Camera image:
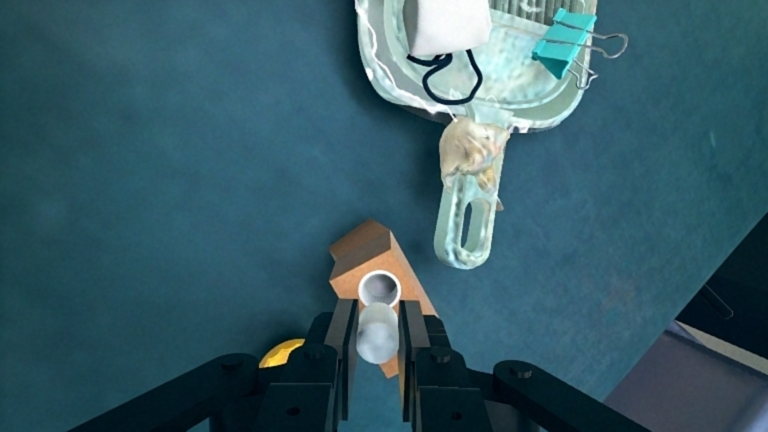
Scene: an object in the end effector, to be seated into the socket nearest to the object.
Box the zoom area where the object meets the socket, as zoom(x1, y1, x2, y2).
zoom(300, 230, 440, 370)
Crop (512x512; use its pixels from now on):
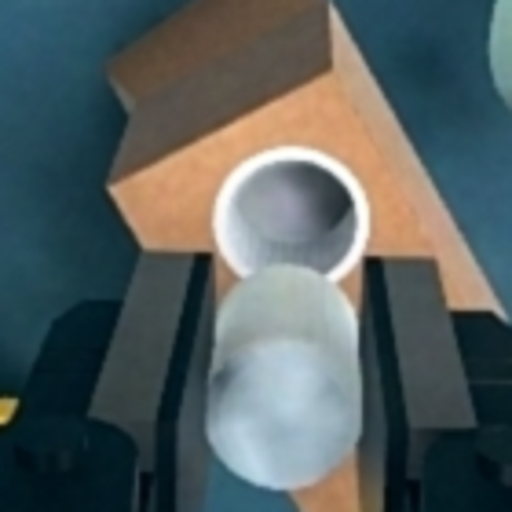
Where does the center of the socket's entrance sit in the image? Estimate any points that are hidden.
[291, 221]
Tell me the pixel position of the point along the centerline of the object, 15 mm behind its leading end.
[284, 389]
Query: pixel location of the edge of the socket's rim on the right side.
[357, 224]
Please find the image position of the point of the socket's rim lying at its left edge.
[225, 219]
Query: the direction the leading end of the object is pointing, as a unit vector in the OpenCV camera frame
[0.00, -0.15, 0.99]
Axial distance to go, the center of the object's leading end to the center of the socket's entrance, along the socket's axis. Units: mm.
26.1 mm
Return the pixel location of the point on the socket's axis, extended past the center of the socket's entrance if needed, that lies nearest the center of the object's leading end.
[288, 314]
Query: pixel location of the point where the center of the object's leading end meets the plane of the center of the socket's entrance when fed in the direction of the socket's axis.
[289, 234]
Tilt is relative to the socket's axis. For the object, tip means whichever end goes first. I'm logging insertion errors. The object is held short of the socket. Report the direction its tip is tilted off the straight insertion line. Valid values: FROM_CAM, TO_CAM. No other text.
FROM_CAM
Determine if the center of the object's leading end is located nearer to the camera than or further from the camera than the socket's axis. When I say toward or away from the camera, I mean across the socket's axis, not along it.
Further
